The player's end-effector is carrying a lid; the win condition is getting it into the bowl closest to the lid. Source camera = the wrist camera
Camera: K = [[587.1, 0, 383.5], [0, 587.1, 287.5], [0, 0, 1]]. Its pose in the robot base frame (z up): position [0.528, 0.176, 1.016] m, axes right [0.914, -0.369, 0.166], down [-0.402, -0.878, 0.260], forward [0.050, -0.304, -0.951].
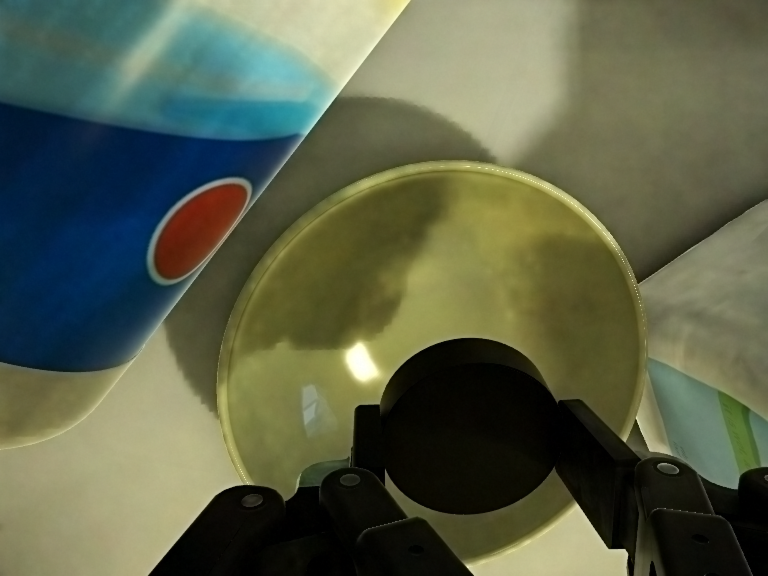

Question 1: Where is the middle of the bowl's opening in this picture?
(444, 387)
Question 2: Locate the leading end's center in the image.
(463, 413)
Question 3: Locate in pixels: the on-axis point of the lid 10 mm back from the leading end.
(470, 434)
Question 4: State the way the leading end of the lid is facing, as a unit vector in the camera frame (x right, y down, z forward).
[-0.04, -0.39, 0.92]
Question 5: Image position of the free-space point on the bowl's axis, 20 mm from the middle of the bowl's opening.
(463, 416)
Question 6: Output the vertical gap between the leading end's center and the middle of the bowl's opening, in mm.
19.9 mm
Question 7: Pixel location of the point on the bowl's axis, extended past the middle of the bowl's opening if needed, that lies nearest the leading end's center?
(462, 416)
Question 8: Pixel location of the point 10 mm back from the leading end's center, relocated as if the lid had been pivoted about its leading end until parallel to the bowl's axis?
(474, 430)
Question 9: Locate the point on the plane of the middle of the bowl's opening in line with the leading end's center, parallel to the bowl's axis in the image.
(445, 384)
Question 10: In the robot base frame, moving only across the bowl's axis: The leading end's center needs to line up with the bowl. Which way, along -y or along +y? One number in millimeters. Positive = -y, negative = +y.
0.8
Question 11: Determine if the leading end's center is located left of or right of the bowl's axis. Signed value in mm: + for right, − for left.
0.2
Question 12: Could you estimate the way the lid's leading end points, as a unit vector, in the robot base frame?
[0.16, 0.07, -0.98]
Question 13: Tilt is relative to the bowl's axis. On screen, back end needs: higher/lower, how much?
Higher, 7°
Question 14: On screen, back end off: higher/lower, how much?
Lower, 7°
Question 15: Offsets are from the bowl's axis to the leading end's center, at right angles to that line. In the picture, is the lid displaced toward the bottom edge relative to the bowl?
No
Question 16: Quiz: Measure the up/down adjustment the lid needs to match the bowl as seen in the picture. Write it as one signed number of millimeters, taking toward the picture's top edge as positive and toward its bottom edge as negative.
-1.0 mm
